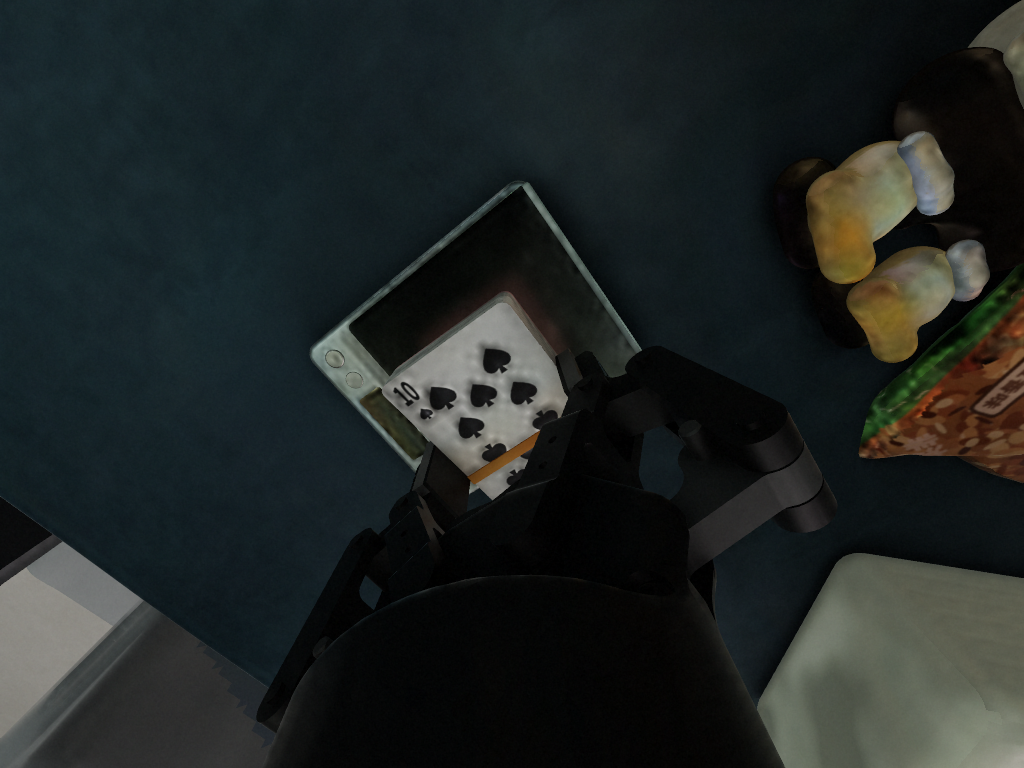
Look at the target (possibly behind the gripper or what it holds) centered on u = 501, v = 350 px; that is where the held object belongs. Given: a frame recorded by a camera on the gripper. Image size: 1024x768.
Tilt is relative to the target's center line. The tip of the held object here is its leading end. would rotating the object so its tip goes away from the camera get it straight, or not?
yes

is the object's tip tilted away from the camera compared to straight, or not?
no

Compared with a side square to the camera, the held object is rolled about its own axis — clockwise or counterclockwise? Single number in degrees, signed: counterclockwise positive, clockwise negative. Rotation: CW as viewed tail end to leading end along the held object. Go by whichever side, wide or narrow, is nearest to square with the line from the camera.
27

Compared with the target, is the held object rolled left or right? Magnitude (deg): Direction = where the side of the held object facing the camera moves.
right, 1 deg

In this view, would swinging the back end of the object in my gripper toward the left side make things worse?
No

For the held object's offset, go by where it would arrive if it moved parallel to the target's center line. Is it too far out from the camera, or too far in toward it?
Too far out from the camera, 18.8 mm.

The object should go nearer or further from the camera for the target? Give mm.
Nearer, 18.8 mm.

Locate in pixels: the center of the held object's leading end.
(511, 405)

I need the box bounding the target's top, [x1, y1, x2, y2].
[346, 182, 654, 482]

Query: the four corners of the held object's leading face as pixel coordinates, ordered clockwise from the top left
(388, 372), (508, 285), (618, 433), (513, 497)

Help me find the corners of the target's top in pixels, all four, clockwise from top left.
(346, 328), (526, 182), (654, 371), (481, 482)

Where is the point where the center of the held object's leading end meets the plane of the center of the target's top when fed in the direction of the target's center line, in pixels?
(512, 391)
